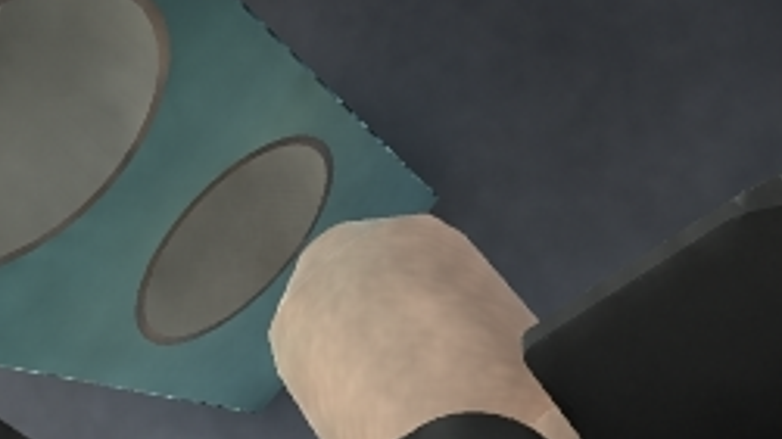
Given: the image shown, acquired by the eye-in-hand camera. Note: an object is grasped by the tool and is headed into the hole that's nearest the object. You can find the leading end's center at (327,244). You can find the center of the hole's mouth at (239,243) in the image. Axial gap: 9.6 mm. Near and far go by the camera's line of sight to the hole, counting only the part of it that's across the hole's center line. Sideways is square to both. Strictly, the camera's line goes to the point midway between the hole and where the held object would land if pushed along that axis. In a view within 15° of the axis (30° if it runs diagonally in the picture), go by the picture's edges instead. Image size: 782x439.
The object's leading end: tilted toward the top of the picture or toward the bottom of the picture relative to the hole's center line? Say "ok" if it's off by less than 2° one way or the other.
Up
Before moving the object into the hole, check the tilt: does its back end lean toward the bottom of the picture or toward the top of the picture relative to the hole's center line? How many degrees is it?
Down, 11.6°
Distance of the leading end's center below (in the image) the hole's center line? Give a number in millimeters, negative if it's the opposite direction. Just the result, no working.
-7.8
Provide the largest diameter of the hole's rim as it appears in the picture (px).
242 px
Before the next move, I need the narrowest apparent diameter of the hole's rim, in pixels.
104 px
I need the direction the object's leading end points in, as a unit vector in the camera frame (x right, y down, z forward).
[-0.56, -0.75, 0.35]
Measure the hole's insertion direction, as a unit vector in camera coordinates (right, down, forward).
[-0.70, -0.59, 0.40]
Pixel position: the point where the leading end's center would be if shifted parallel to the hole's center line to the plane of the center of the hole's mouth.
(278,202)
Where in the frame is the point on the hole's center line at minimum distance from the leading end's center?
(287,286)
